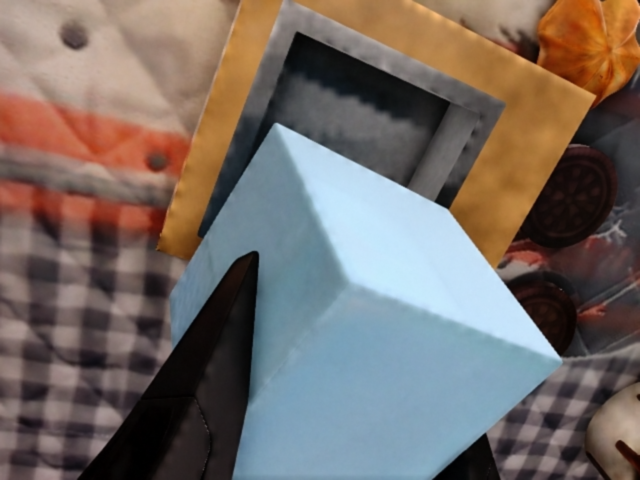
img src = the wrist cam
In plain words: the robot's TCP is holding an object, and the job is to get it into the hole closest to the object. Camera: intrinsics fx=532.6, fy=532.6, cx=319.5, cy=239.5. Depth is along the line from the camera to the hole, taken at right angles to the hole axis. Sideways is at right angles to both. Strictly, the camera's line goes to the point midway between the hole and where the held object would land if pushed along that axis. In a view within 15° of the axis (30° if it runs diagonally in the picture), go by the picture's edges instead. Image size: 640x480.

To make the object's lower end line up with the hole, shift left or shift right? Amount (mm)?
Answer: Right, 22.2 mm
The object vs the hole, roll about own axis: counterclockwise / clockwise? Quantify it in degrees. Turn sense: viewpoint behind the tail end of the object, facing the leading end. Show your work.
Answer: Across its leading end, its midline runs from [258, 321] to [370, 168]
Matched to the hole, that would run from [270, 323] to [358, 163]
So it's rolled about 8° clockwise
Final answer: Clockwise, 8°
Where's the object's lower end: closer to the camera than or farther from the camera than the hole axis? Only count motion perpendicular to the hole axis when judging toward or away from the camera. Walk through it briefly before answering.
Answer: Leading end at [310, 250], hole at [350, 169]
Gap along the axis ≈ 15.2 mm
Pushed straight in, it lands at [303, 231]
Its miss has a component of 32.3 px farther from the camera
Scale that way ≈ 2.96 px/mm
Offset = 32.3 / 2.96 = 10.9 mm
Final answer: Farther
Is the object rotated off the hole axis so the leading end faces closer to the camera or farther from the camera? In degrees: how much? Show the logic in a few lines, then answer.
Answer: Leading end at [310, 250]
50 mm back along its center line: [362, 387]
If it were straight, that would be at [344, 349]
The difference has a component of 47.8 px farther from the camera
At about 3.75 px/mm, that's 47.8 / 3.75 = 12.7 mm
Its tail end leans asin(12.7 / 50) = 15° that way, so its leading end points closer to the camera
Final answer: Closer, 15°
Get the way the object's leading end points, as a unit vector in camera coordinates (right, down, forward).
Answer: [-0.25, -0.59, 0.77]
